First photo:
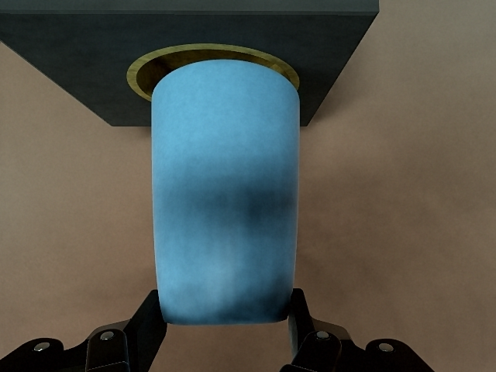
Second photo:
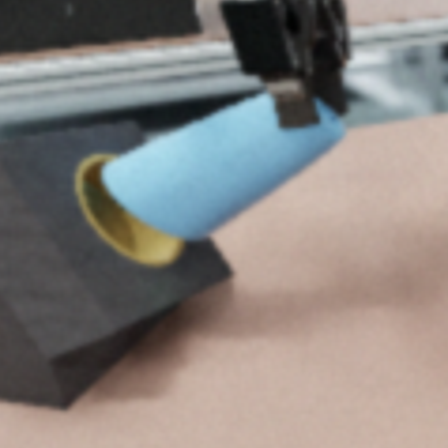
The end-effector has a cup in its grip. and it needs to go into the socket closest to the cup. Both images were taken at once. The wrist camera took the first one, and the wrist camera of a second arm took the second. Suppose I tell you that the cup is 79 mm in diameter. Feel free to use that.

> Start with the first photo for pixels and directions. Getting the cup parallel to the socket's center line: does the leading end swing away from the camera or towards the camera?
Towards
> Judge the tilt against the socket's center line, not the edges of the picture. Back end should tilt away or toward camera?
away
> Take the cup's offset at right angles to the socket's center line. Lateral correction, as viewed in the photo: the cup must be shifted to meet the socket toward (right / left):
Left
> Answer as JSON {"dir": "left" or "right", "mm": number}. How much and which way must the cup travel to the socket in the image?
{"dir": "left", "mm": 6.3}
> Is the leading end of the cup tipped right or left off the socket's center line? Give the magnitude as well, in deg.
0 degrees
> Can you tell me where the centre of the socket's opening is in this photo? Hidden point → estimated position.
(215, 87)
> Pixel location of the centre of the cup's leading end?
(226, 108)
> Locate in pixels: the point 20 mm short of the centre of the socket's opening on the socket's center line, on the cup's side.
(214, 123)
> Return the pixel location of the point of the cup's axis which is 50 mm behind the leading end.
(226, 194)
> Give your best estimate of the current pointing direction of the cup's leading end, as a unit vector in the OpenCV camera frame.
[-0.02, -0.94, 0.34]
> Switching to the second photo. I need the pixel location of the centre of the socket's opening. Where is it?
(133, 209)
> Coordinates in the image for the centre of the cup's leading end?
(159, 201)
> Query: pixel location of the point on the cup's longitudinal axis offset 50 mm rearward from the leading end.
(234, 158)
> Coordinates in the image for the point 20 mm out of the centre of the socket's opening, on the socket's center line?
(168, 197)
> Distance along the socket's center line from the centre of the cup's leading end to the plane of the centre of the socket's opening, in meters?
0.0115 m
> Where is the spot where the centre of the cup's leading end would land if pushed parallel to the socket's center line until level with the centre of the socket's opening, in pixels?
(138, 208)
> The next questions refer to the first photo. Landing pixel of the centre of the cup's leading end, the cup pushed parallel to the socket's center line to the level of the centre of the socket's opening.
(226, 87)
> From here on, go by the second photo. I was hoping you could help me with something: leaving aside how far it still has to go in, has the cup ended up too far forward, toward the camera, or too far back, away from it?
back
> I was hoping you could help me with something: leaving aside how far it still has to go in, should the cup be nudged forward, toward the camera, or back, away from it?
forward
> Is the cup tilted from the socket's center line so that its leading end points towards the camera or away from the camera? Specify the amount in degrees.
Towards, 1 degree
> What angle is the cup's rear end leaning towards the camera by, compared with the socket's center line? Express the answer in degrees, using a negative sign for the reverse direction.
-1
